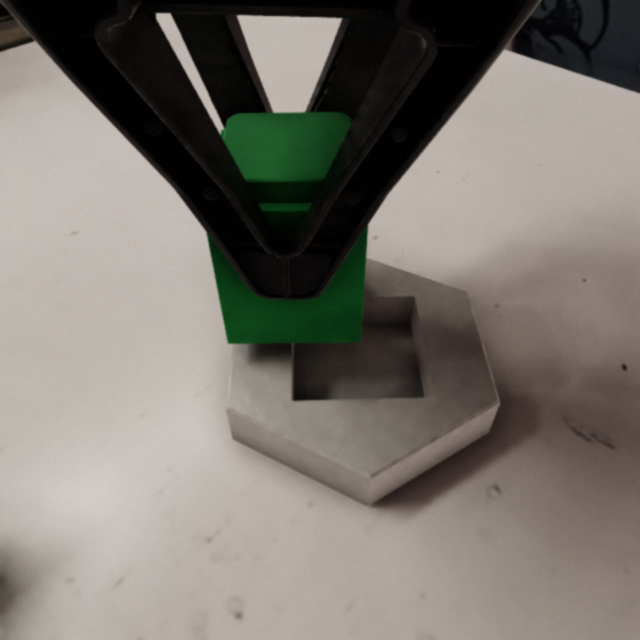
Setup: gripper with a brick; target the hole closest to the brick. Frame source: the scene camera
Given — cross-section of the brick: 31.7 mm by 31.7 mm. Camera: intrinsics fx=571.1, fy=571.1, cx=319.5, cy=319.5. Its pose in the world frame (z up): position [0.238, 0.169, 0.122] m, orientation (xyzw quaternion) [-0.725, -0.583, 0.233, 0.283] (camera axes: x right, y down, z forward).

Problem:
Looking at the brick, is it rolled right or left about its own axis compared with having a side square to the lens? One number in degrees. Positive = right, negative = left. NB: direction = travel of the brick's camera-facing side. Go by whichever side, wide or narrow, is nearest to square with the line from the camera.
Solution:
-4
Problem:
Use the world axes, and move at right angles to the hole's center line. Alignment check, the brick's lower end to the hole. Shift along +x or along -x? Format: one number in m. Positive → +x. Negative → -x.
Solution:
0.0142
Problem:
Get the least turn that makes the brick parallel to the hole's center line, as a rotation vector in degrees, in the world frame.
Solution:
[0, 0, 0]
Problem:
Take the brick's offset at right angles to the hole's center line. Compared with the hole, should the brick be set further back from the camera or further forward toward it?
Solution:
Further forward
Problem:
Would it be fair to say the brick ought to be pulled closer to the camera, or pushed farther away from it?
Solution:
pulled
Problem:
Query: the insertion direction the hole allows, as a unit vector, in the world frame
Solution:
[0.00, 0.00, -1.00]
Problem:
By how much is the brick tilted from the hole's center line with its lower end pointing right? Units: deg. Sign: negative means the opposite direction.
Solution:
0
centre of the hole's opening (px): (357, 344)
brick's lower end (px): (295, 296)
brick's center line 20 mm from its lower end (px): (292, 234)
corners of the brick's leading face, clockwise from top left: (239, 257), (354, 256), (360, 342), (227, 344)
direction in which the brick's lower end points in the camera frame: [0.01, 0.69, 0.73]
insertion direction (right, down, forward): [0.01, 0.68, 0.73]
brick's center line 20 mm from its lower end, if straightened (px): (292, 235)
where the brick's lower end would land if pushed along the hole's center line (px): (296, 312)
